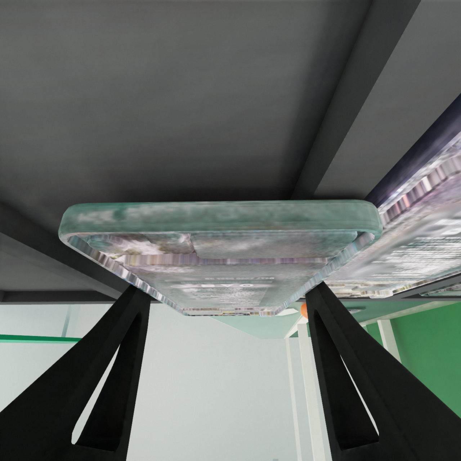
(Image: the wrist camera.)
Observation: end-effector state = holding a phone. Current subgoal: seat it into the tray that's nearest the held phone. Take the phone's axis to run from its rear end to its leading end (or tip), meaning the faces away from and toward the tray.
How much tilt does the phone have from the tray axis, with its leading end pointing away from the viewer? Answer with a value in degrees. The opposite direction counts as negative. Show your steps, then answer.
If it were straight, the phone would be seen about 77° from end-on
It's seen about 77° from end-on
Its rear end leans 77 - 77 = 0°
=> 0

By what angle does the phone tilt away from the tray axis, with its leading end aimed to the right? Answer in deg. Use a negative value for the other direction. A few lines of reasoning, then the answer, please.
Leading end at [228, 283]
10 mm back along its center line: [228, 303]
If it were straight, that would be at [228, 303]
The difference has a component of 0.3 px to the left
At about 1.99 px/mm, that's 0.3 / 1.99 = 0.2 mm
Its rear end leans asin(0.2 / 10) = 1° that way, so its leading end points to the right
=> 1

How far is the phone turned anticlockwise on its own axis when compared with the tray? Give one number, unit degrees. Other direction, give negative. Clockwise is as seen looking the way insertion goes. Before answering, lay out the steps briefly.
Across its leading end, its midline runs from [155, 284] to [300, 282]
Matched to the tray, that would run from [155, 284] to [300, 283]
So it's rolled about 1° anticlockwise
=> 1

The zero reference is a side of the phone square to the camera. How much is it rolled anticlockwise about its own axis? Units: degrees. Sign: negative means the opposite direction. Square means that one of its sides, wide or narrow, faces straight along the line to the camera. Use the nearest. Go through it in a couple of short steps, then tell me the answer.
Across its leading end, its midline runs from [155, 284] to [300, 282]
Square to the camera, that would run from [155, 283] to [300, 283]
So it's rolled about 1° anticlockwise
=> 1

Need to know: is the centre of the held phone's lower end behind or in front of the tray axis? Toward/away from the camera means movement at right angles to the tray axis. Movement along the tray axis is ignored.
behind

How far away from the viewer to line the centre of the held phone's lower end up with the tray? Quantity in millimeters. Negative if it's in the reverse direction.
-28.3

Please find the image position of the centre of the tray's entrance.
[171, 262]

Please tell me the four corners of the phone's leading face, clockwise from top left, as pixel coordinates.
[49, 201], [390, 196], [276, 306], [184, 306]

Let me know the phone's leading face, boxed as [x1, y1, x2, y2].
[49, 196, 390, 306]

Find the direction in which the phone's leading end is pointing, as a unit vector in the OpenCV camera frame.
[-0.01, -0.91, 0.42]

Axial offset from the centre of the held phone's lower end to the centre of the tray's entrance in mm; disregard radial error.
2.1 mm

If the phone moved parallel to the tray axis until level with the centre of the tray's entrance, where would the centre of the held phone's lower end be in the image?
[228, 279]

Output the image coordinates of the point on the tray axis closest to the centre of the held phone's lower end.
[170, 267]
